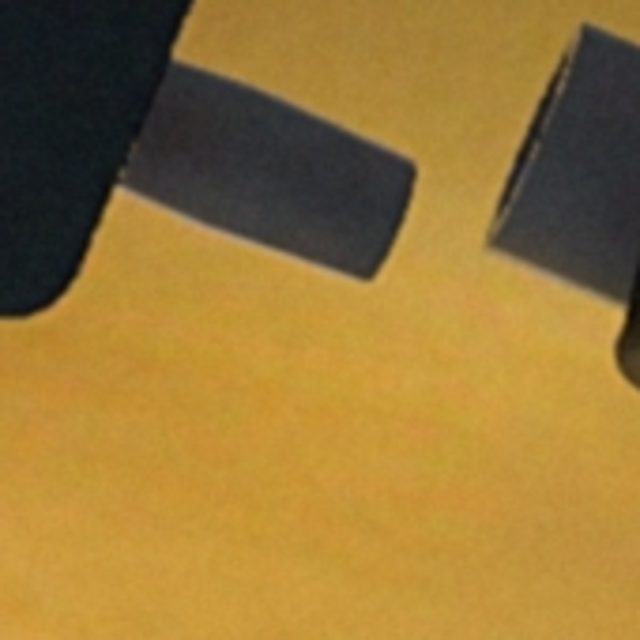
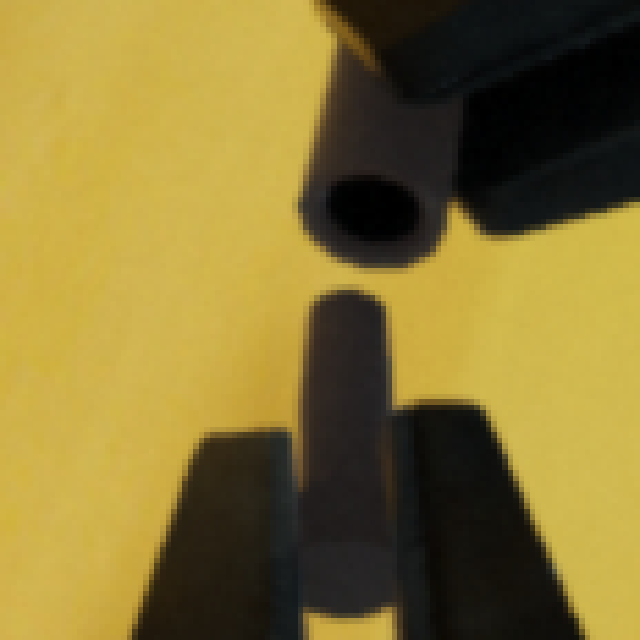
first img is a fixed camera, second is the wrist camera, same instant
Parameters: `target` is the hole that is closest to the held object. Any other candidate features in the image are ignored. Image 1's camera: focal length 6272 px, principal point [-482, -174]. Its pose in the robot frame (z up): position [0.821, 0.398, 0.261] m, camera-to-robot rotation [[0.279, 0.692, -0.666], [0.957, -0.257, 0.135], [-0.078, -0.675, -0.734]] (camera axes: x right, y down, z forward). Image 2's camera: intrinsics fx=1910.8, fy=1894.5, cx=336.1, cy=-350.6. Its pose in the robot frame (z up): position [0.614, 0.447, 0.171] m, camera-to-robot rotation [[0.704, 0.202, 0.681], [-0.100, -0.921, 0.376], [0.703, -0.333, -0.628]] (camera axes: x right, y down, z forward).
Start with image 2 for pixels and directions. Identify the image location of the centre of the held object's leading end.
[347, 316]
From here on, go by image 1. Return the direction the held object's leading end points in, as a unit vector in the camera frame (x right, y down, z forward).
[0.93, 0.37, 0.04]
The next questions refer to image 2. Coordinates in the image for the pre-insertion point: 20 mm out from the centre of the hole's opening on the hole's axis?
[305, 526]
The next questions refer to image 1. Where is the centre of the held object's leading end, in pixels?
[390, 222]
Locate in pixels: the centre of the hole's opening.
[534, 138]
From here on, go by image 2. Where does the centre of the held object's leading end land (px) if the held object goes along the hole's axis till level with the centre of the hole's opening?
[357, 272]
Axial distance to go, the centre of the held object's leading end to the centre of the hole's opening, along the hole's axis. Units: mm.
3.3 mm
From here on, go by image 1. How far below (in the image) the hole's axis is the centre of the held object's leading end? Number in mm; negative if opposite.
4.6
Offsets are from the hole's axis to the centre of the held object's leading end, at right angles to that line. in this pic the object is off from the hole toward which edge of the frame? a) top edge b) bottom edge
b
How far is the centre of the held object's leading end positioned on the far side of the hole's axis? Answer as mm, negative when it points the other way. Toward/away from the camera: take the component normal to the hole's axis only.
0.9
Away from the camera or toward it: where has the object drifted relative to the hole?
Away from it
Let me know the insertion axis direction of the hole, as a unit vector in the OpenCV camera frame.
[0.91, 0.40, -0.12]
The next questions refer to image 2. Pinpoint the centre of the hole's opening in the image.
[372, 217]
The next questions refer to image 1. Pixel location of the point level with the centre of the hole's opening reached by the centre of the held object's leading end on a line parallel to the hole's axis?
[478, 261]
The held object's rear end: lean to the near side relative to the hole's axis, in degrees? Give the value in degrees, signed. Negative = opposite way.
9.3
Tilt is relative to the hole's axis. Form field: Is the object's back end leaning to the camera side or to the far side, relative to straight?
The back end leans 9.3° to the camera side.
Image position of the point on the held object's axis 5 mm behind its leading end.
[255, 167]
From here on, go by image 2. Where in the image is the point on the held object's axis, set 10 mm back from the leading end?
[345, 472]
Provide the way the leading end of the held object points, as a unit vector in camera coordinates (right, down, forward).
[0.01, -0.52, 0.86]
